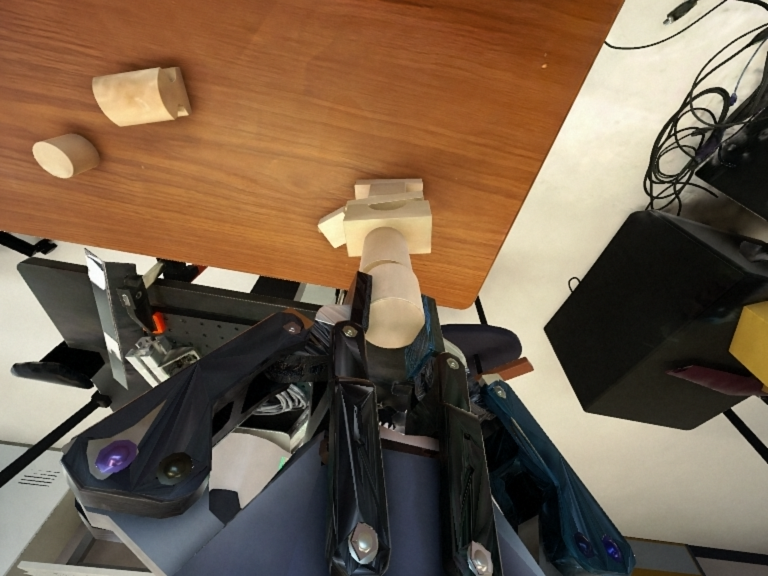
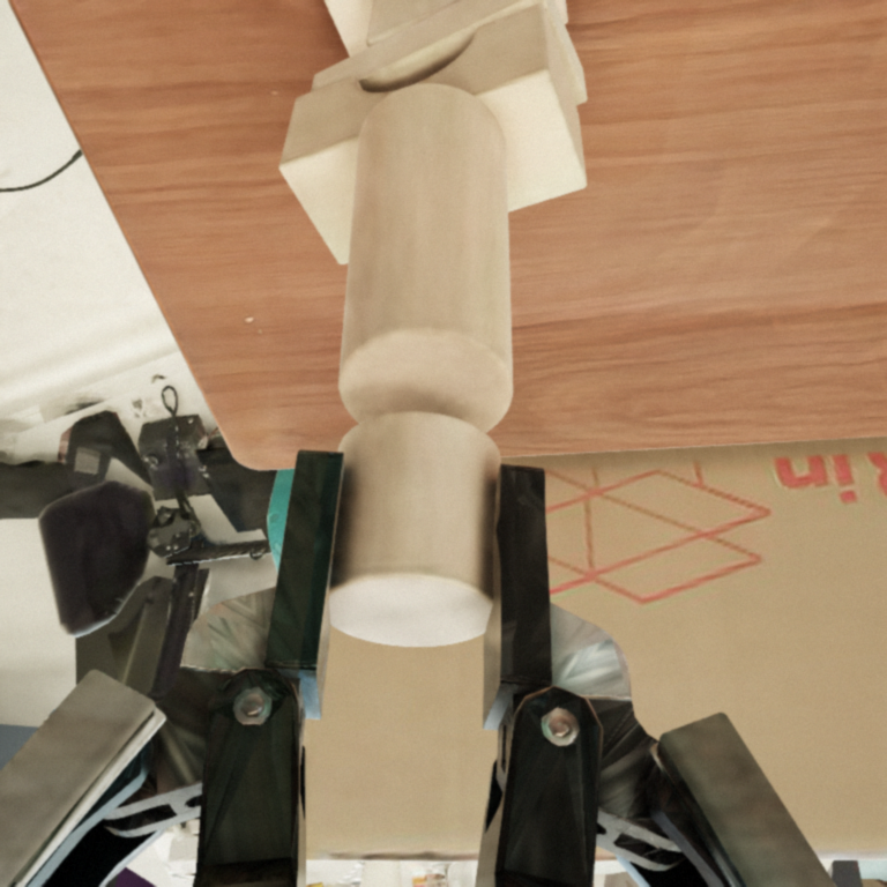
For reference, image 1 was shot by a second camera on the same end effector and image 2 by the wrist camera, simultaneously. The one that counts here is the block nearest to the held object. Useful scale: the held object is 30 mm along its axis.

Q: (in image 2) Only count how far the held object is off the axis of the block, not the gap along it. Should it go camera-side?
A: Yes.

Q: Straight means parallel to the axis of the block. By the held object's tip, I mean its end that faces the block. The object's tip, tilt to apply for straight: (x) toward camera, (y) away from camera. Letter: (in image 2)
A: y

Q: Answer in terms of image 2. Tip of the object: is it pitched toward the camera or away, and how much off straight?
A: Toward, 5°
